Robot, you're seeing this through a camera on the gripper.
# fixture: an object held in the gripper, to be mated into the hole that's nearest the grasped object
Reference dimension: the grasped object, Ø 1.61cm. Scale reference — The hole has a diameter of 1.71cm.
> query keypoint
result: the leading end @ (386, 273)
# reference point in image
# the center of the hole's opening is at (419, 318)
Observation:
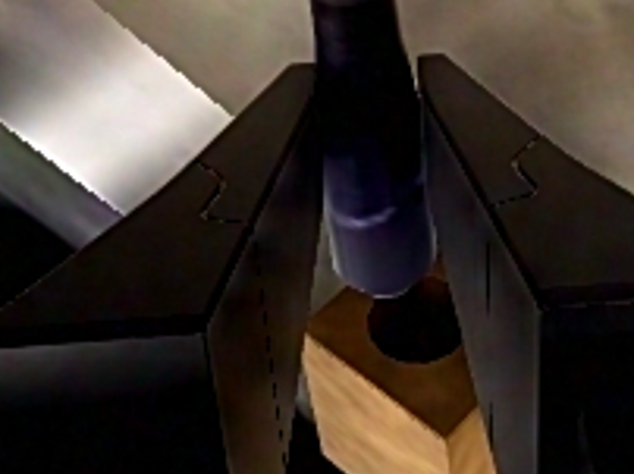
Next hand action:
Move the object 4.1 mm right and 4.9 mm farther from the camera. Then guide it straight in.
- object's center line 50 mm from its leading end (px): (356, 13)
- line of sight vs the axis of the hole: 38°
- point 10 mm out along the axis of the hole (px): (414, 277)

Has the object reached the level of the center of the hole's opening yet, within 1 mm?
no
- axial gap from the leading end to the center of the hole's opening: 17.6 mm
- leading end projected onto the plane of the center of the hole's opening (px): (397, 347)
